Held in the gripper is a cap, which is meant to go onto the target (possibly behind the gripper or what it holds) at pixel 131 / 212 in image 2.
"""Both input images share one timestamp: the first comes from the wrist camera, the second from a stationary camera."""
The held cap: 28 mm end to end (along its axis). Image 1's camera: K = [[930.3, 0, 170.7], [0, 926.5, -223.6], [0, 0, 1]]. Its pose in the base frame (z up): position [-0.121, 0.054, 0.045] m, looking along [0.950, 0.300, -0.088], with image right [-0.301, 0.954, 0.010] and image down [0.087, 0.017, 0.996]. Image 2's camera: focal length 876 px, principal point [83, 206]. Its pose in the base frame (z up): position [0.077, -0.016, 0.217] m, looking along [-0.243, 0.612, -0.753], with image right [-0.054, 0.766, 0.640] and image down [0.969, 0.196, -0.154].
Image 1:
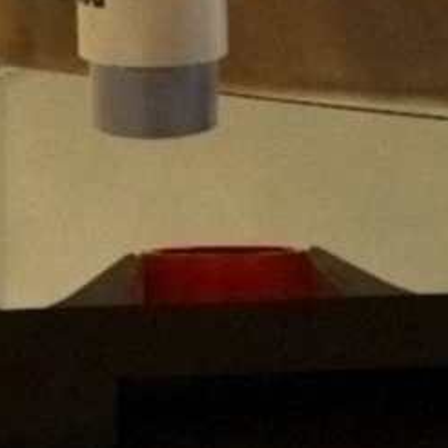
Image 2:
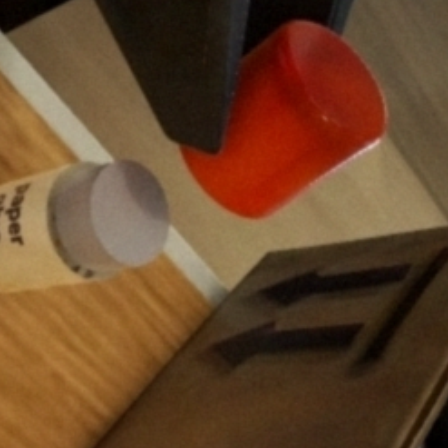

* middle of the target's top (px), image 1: [154, 120]
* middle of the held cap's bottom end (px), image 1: [222, 250]
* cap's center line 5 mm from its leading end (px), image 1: [223, 285]
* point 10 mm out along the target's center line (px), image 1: [155, 180]
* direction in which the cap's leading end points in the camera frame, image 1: [-0.01, -0.91, 0.41]
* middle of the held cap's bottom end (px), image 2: [230, 158]
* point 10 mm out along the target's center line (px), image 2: [166, 204]
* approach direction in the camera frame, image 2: [-0.64, 0.15, 0.75]
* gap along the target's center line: 18.7 mm
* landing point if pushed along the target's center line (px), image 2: [162, 175]
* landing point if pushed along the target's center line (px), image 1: [220, 130]

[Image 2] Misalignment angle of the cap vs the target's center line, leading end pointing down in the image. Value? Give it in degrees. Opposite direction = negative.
19

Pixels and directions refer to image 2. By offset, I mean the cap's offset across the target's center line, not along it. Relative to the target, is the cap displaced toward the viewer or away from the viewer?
Away from the viewer

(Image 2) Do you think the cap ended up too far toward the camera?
No

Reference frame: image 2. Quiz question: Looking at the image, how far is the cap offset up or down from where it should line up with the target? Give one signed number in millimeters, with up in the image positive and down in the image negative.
+5.9 mm

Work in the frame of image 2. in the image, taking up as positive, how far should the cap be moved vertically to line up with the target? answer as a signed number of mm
-5.9 mm
